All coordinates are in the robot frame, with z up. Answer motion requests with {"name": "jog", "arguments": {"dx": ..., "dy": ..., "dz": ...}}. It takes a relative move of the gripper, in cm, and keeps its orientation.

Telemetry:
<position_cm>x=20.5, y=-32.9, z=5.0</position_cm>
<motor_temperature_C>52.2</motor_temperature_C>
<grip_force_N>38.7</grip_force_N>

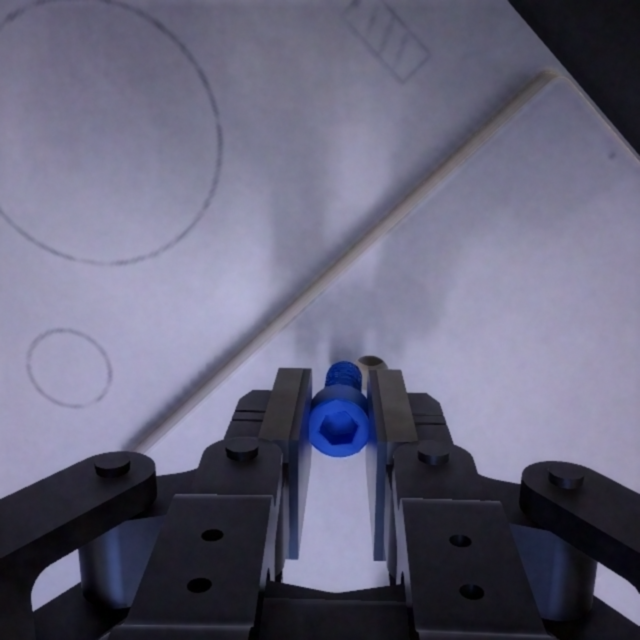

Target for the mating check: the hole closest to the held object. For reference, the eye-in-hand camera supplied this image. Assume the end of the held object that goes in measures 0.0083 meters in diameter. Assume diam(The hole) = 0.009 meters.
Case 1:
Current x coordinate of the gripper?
20.5 cm
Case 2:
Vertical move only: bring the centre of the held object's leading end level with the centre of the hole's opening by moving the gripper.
{"name": "jog", "arguments": {"dx": 0.0, "dy": 0.0, "dz": -0.5}}
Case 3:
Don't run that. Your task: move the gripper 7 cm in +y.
{"name": "jog", "arguments": {"dx": 0.0, "dy": 7.0, "dz": 0.0}}
